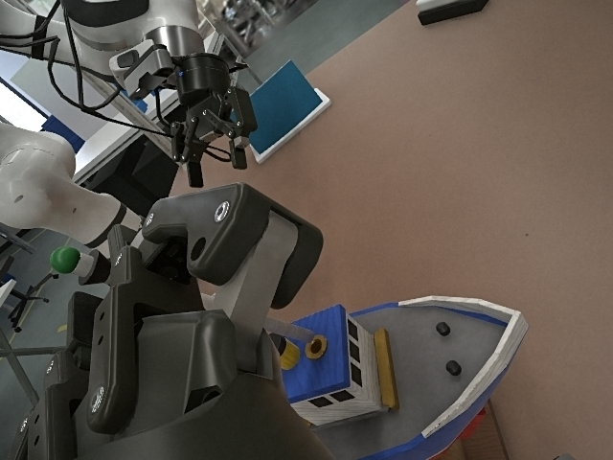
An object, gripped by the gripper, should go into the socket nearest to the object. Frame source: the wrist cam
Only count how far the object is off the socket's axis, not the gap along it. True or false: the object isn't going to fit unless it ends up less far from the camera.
False
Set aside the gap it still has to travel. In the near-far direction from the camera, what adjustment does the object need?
Move it farther from the camera.
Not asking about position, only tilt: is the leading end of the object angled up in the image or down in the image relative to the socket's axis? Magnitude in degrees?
up, 14 deg
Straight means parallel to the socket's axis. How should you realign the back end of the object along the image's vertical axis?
Tilt it up
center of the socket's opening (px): [315, 346]
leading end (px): [311, 337]
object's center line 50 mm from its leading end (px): [251, 318]
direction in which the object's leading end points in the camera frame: [0.67, 0.38, 0.64]
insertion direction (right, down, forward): [0.58, 0.59, 0.56]
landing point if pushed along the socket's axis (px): [320, 344]
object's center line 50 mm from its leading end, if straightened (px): [260, 297]
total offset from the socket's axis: 4.2 mm
